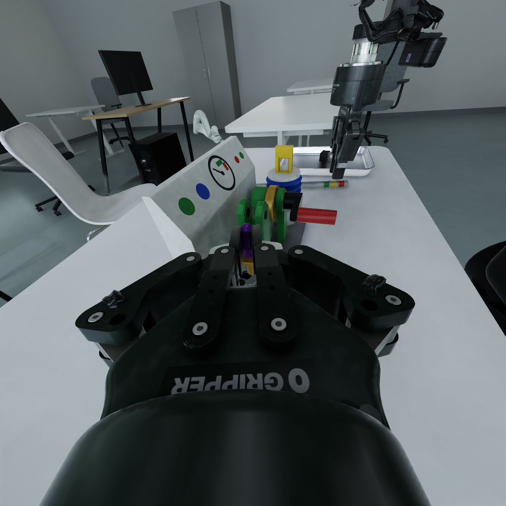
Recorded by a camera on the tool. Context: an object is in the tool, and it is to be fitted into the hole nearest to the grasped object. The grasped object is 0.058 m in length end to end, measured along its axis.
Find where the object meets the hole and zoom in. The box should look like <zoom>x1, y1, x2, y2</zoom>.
<zoom>200, 230, 300, 330</zoom>
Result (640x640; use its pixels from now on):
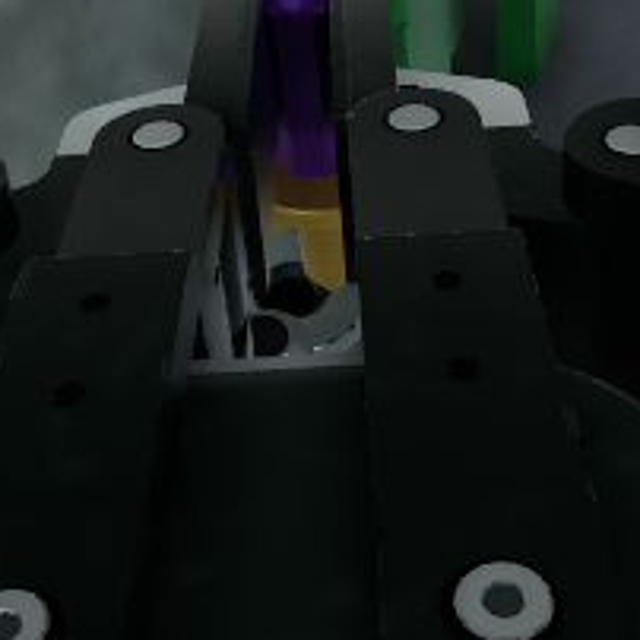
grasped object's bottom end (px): (331, 277)
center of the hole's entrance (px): (291, 290)
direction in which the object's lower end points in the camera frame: [0.07, 0.71, 0.70]
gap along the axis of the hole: 11 mm
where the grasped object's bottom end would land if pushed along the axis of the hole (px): (338, 324)
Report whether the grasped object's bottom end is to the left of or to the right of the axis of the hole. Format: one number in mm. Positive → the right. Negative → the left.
6
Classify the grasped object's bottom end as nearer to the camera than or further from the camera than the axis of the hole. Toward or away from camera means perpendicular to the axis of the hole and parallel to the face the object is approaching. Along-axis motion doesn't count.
nearer
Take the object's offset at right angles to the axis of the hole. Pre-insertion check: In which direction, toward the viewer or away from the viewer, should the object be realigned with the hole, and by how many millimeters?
Away from the viewer, 9 mm
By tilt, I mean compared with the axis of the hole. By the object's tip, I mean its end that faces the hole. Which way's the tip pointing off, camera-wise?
Away from the camera.
